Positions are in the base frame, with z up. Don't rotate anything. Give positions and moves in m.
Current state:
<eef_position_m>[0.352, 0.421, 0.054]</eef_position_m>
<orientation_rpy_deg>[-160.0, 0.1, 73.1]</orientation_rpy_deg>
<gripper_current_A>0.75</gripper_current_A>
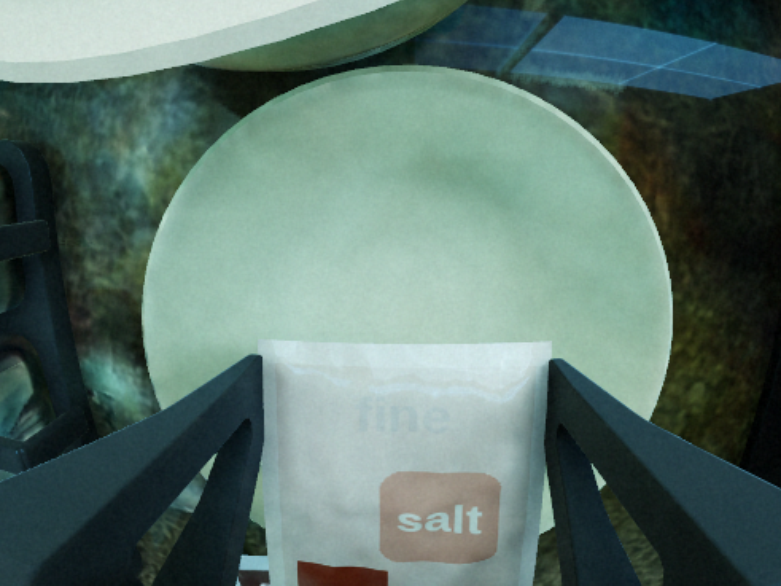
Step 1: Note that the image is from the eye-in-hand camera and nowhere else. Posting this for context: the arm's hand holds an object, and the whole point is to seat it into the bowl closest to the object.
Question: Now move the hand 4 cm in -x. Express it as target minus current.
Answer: [-0.040, 0.000, 0.000]

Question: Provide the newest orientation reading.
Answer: [-160.0, 0.1, 73.1]
